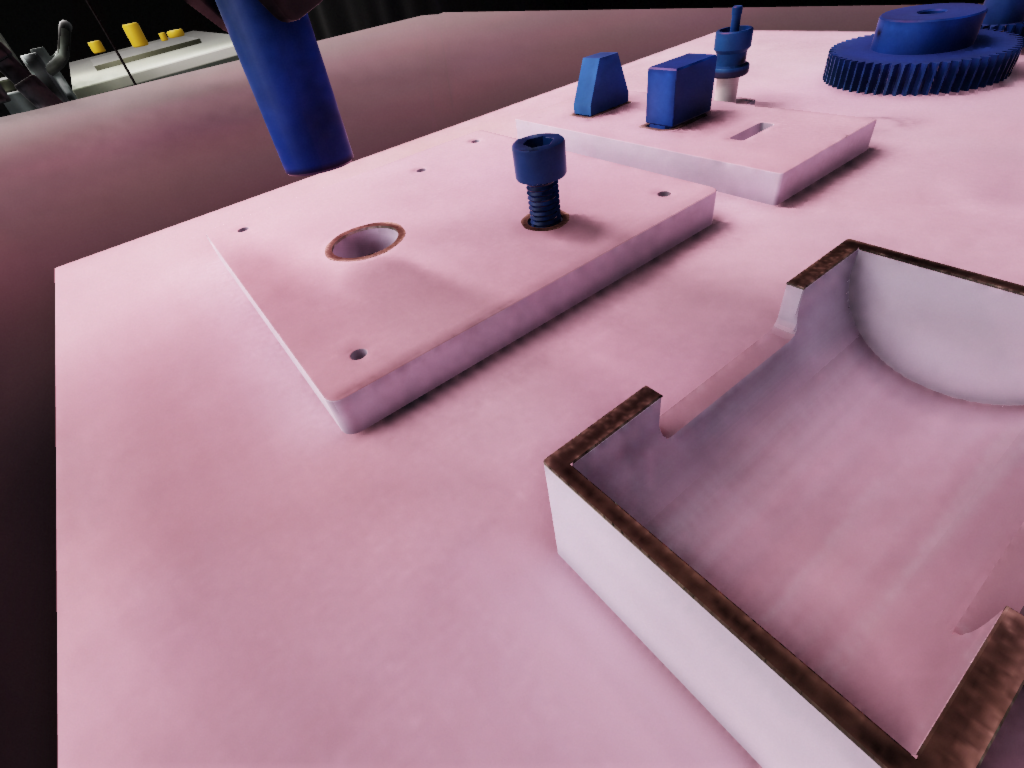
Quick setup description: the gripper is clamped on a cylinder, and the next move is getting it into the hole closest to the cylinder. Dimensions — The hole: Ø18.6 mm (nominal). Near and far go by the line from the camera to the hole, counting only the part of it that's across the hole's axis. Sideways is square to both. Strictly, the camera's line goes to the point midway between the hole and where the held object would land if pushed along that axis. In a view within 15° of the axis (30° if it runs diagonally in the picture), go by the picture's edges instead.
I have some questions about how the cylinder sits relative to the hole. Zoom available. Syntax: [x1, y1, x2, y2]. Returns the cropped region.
[90, 0, 520, 430]
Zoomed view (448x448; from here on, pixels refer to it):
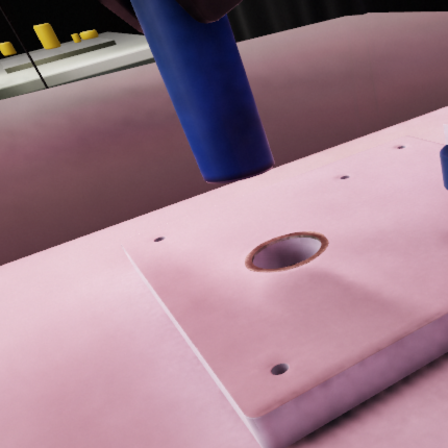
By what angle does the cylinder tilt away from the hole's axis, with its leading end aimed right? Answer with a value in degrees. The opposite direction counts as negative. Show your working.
Leading end at [240, 173]
20 mm back along its center line: [201, 67]
If it were straight, that would be at [199, 68]
The difference has a component of 2.0 px right
At about 5.24 px/mm, that's 2.0 / 5.24 = 0.4 mm
Its top leans asin(0.4 / 20) = 1° that way, so its leading end points left
Final answer: -1
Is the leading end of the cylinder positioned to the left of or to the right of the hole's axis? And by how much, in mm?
Left, 3.7 mm
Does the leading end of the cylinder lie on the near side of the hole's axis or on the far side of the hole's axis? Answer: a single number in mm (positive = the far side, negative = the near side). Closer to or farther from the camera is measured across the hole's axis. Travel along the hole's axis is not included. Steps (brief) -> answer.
Leading end at [240, 173], hole at [286, 251]
Gap along the axis ≈ 22.8 mm
Pushed straight in, it lands at [276, 266]
Its miss has a component of 12.0 px to the near side
Scale that way ≈ 1.6 px/mm
Offset = 12.0 / 1.6 = 7.5 mm
Final answer: -7.5
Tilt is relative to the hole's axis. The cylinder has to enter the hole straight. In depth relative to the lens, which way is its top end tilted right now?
Away from the lens
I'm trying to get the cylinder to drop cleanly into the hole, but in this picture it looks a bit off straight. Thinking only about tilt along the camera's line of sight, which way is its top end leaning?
Away from the camera
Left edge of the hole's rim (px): [251, 261]
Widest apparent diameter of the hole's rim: 71 px
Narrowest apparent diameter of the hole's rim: 28 px
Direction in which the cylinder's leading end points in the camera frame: [0.15, 0.78, 0.61]
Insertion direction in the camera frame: [0.14, 0.73, 0.66]
